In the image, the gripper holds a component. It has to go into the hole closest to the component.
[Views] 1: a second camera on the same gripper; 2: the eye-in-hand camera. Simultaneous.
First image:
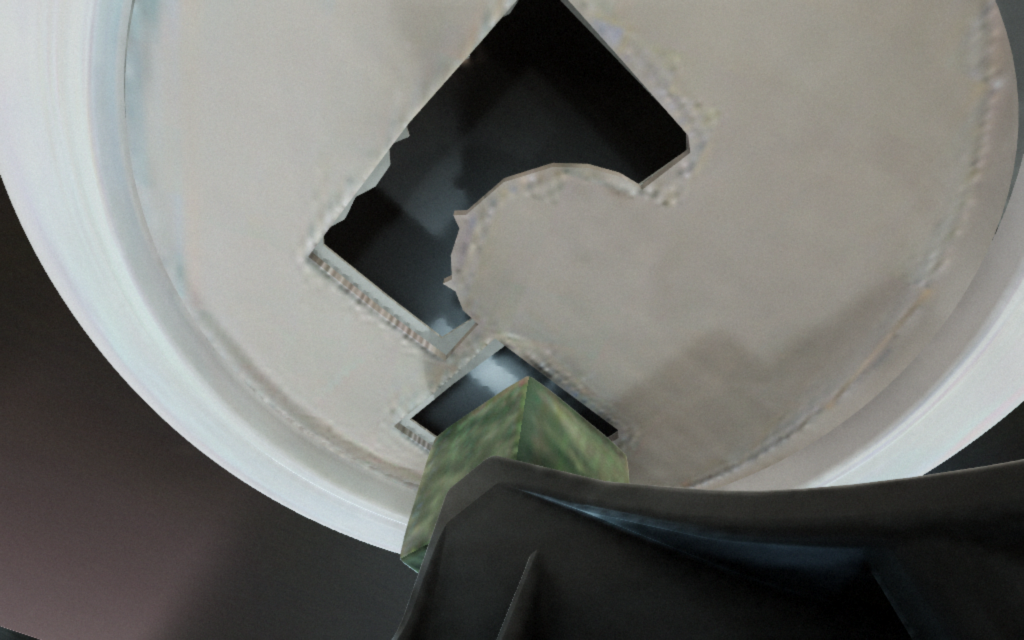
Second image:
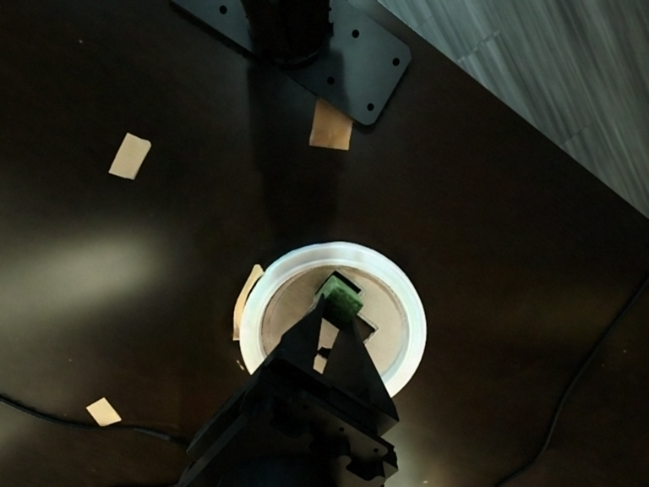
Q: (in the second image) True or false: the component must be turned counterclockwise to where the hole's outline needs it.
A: True

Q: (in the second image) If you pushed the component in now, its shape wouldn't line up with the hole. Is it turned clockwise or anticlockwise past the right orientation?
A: It's turned clockwise past it.

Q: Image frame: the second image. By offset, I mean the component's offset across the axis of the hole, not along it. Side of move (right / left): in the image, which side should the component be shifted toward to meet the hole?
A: Right

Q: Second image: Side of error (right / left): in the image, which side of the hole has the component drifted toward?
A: Left

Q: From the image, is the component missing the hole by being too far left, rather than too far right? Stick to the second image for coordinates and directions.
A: Yes

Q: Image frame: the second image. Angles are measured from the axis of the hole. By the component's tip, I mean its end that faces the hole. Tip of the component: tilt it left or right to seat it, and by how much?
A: Right by 4°
